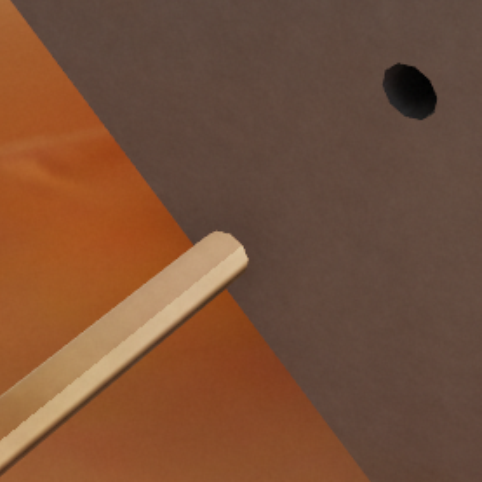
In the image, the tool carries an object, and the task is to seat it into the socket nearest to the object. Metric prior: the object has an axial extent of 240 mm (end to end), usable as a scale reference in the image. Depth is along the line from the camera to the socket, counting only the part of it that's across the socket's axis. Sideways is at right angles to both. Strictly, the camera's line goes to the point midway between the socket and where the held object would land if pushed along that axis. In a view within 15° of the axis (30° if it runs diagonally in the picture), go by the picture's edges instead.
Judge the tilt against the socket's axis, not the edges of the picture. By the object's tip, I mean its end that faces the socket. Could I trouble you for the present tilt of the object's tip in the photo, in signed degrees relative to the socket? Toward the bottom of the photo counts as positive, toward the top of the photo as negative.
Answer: +1.6°
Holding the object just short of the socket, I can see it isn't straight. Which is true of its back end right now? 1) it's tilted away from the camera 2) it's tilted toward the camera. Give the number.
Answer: 2
